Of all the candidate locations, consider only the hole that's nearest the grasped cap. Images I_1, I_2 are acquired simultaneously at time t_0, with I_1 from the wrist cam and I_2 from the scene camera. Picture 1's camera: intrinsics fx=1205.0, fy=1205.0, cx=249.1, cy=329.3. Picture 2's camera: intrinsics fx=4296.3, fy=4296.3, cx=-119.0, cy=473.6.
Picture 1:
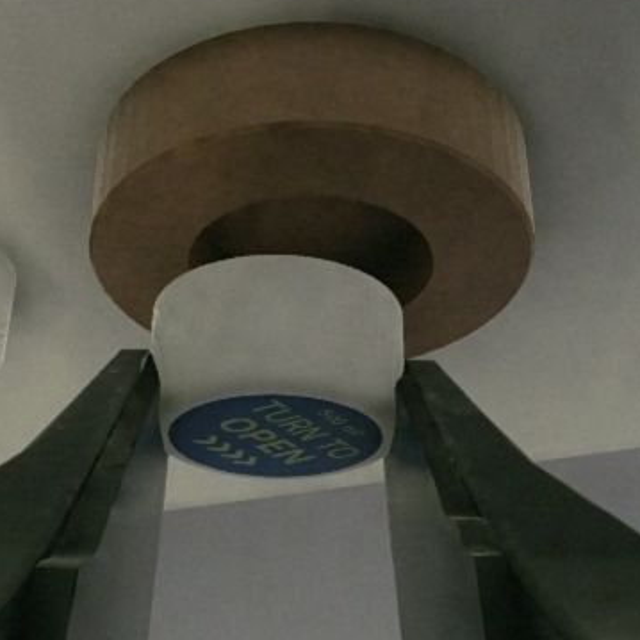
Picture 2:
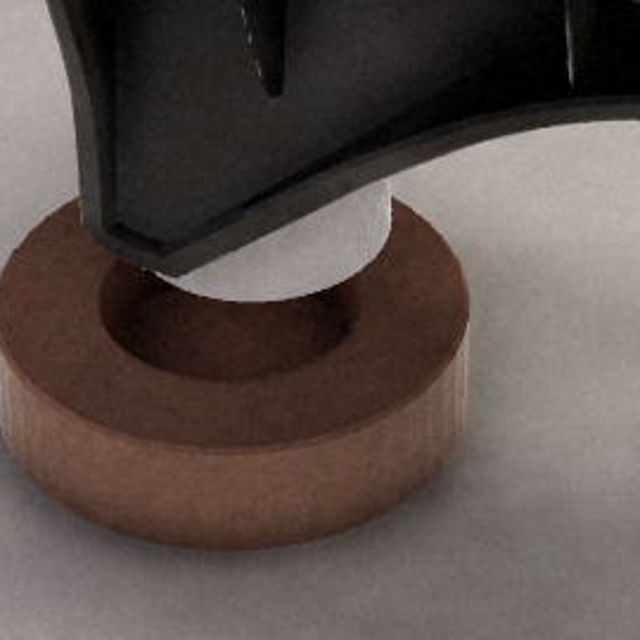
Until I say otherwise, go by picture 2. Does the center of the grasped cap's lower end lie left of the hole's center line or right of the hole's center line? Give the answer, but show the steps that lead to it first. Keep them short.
Leading end at (261, 224), hole at (229, 297)
Gap along the axis ≈ 8.8 mm
Pushed straight in, it lands at (262, 284)
Its miss has a component of 32.9 px right
Scale that way ≈ 8.5 px/mm
Offset = 32.9 / 8.5 = 3.9 mm
Answer: Right
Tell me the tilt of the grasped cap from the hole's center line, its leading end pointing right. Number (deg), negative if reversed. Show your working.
Leading end at (261, 224)
10 mm back along its center line: (257, 154)
If it were straight, that would be at (260, 155)
The difference has a component of 3.8 px left
At about 8.7 px/mm, that's 3.8 / 8.7 = 0.4 mm
Its rear end leans asin(0.4 / 10) = 2° that way, so its leading end points right
Answer: 2
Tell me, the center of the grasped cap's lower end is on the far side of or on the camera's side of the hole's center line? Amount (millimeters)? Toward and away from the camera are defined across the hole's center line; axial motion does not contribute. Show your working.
Picture 2: leading end at (261, 224), hole at (229, 297)
Picture 1: leading end at (277, 318), hole at (309, 268)
Let g be the gap along the axis, d the offset away from picture 2's camera, and s the offset to the right in picture 2
s ≈ 3.9 mm
In picture 2 it looks 8.4 mm out along the axis: 0.79 g + 0.62 d = 8.4
In picture 1 it looks -4.0 mm across the axis (right is positive): -0.9 d - 0.45 s = -4.0
Solving: g = 8.7 mm, d = 2.5 mm
Answer: 2.5 mm to the far side
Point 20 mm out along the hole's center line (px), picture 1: (309, 409)
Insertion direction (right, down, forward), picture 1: [0.03, -0.86, 0.51]
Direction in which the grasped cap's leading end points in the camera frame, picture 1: [0.03, -0.89, 0.46]
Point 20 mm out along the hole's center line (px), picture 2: (227, 160)
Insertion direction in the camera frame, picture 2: [0.07, 0.76, 0.65]
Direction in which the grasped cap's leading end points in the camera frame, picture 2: [0.11, 0.77, 0.63]
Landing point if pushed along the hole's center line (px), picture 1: (278, 258)
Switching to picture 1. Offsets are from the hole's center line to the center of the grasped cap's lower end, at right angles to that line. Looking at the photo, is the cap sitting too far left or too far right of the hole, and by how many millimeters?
Too far left, 4.0 mm
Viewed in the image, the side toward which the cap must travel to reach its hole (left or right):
Right
